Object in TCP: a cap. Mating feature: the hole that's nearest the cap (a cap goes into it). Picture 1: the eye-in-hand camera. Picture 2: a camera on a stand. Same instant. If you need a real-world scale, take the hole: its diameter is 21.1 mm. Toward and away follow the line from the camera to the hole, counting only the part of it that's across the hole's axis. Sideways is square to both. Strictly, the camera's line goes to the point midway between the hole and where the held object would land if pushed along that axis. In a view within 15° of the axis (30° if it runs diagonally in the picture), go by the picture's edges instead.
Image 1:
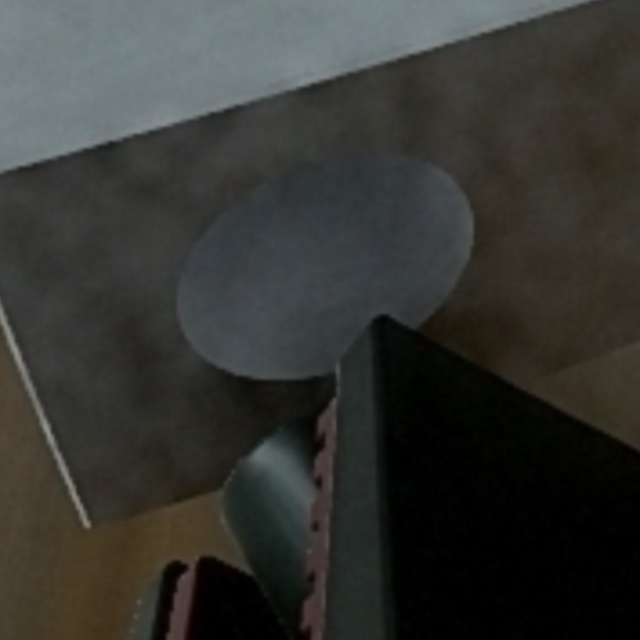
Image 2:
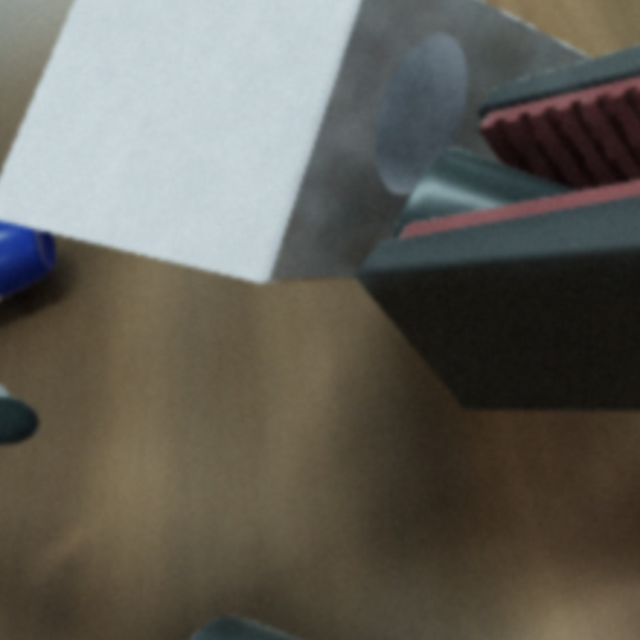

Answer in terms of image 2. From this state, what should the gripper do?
Swing the cap's rear end 6° up in the image and 7° towards the camera, pivoting on its leading end. Shift the cap 12 mm up in the image and 3 mm away from the camera. Then push it straight in.
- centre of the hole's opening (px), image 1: (329, 274)
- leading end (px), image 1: (327, 461)
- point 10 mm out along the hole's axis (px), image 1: (383, 382)
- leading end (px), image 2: (427, 213)
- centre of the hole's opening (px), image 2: (424, 112)
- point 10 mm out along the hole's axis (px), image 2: (493, 125)
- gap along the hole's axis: 6 mm
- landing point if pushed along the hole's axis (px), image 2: (382, 204)
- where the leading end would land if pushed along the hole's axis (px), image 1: (297, 395)
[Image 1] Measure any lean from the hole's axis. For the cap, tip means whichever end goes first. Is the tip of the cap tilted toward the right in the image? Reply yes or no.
no
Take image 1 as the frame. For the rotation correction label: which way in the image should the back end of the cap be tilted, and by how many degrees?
Left, 6°
